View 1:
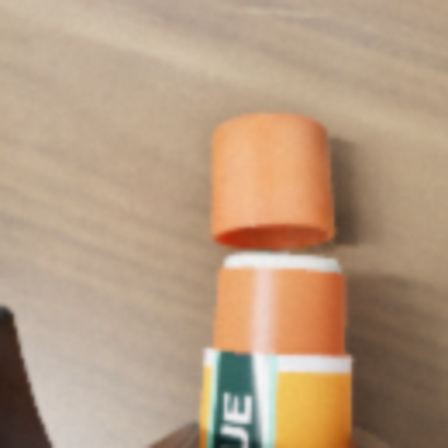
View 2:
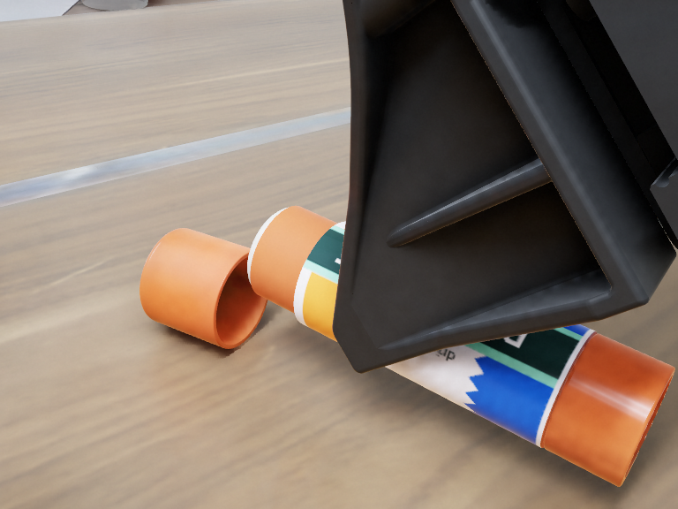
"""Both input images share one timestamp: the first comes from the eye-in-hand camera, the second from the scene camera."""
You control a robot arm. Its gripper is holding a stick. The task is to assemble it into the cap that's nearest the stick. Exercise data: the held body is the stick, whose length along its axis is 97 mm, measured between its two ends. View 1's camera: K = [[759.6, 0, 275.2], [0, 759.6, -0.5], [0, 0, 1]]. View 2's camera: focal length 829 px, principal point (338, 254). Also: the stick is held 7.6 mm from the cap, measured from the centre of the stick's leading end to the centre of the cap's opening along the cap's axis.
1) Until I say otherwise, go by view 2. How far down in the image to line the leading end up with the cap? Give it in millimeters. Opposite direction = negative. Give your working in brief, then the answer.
Leading end at (273, 247), cap at (243, 300)
Gap along the axis ≈ 7.6 mm
Pushed straight in, it lands at (248, 239)
Its miss has a component of 58.7 px up in the image
Scale that way ≈ 3.82 px/mm
Offset = 58.7 / 3.82 = 15.4 mm
Answer: 15.4
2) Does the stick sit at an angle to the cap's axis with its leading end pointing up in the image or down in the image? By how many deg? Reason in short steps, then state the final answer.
Leading end at (273, 247)
50 mm back along its center line: (445, 330)
If it were straight, that would be at (456, 306)
The difference has a component of 26.4 px down in the image
At about 4.35 px/mm, that's 26.4 / 4.35 = 6.1 mm
Its back end leans asin(6.1 / 50) = 7° that way, so its leading end points up in the image
Answer: 7° up
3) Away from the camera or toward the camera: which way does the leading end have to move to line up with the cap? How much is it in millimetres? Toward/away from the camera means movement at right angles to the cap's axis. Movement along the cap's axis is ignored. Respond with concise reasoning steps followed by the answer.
View 2: leading end at (273, 247), cap at (243, 300)
View 1: leading end at (282, 259), cap at (273, 237)
Let g be the gap along the axis, d the offset away from view 2's camera, and s the offset downward in view 2
s ≈ -15.3 mm
In view 2 it looks 2.4 mm out along the axis: 0.88 g + 0.48 d + 0.02 s = 2.4
In view 1 it looks 1.7 mm across the axis (right is positive): 0.83 d - 0.56 s = 1.7
Solving: g = 7.6 mm, d = -8.3 mm
Answer: 8.3 mm away
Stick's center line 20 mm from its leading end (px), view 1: (278, 371)
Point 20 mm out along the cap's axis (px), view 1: (276, 335)
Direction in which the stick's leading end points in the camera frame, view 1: [0.05, -0.92, 0.40]
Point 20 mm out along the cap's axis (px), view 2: (308, 323)
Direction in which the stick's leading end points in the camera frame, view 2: [-0.82, -0.38, 0.42]
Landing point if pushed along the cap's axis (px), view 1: (281, 220)
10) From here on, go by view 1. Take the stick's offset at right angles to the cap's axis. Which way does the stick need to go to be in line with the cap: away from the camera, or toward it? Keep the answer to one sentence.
It needs to go away from the camera.
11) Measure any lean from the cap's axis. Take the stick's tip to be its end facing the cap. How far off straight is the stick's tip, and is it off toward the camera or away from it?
5°, toward the camera
